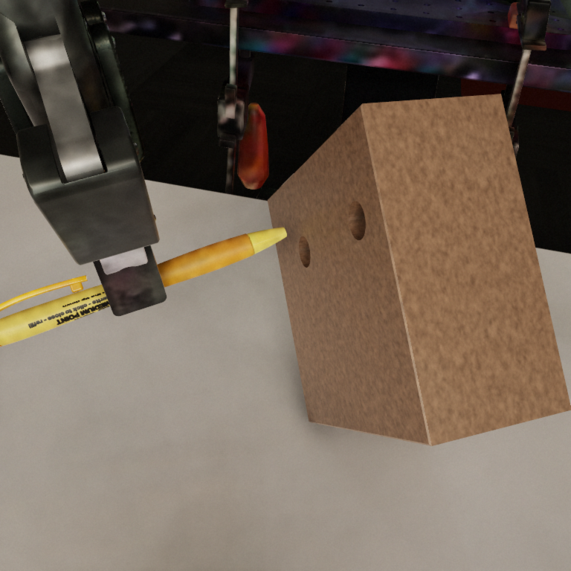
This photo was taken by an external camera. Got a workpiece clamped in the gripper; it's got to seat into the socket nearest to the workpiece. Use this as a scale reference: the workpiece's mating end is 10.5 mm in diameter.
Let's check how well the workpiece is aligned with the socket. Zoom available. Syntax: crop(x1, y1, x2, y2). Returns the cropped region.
crop(170, 140, 320, 290)
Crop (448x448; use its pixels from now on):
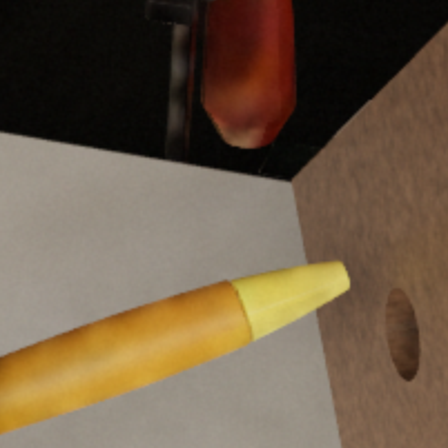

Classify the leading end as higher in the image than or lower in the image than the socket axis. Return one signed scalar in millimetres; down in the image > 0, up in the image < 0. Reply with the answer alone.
-9.3

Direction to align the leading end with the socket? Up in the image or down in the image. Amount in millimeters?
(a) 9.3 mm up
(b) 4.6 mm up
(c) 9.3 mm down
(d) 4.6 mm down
c
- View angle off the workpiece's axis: 79 deg
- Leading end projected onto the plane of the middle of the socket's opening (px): [378, 269]
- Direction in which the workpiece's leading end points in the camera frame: [0.93, -0.34, 0.16]
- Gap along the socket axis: 5.0 mm
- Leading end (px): [345, 274]
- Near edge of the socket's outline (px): [419, 333]

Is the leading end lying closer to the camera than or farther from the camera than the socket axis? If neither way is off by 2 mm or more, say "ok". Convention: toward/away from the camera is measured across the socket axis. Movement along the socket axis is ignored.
Farther

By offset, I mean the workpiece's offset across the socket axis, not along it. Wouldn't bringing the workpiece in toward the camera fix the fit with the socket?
Yes

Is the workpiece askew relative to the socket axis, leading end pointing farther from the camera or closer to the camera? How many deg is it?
Closer, 8 deg

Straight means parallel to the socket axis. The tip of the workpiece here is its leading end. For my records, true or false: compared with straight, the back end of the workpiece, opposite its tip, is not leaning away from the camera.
False
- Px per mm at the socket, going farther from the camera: 2.5

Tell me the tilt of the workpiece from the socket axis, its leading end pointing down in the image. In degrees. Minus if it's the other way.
-12
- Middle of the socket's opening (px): [402, 334]
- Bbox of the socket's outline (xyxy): [385, 287, 420, 381]
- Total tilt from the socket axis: 14 deg
